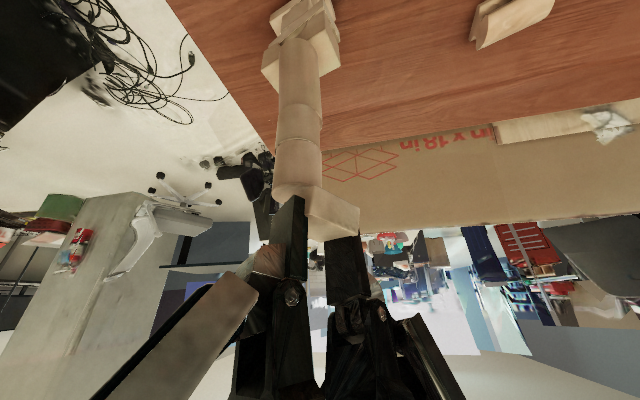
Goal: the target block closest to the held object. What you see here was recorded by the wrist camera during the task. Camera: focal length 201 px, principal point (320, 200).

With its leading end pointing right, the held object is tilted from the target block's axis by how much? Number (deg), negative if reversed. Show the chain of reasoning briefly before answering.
Leading end at (320, 204)
10 mm back along its center line: (317, 222)
If it were straight, that would be at (321, 222)
The difference has a component of 3.5 px left
At about 1.96 px/mm, that's 3.5 / 1.96 = 1.8 mm
Its tail end leans asin(1.8 / 10) = 10° that way, so its leading end points right
Answer: 10
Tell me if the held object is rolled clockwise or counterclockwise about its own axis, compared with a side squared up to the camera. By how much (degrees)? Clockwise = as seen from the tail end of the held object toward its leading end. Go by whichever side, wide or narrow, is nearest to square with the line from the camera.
33 degrees clockwise
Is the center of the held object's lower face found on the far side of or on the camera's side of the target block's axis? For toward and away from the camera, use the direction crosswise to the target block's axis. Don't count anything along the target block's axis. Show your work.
Leading end at (320, 204), target block at (296, 196)
Gap along the axis ≈ 7.9 mm
Pushed straight on, it lands at (320, 191)
Its miss has a component of 5.2 px towards the camera
Scale that way ≈ 0.84 px/mm
Offset = 5.2 / 0.84 = 6.2 mm
Answer: camera's side
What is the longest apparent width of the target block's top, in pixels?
51
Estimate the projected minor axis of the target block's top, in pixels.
23
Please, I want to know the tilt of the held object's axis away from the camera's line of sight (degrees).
64
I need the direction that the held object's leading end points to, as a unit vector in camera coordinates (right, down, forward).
[0.16, -0.87, 0.46]
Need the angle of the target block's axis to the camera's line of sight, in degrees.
63
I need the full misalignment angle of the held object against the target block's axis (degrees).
10
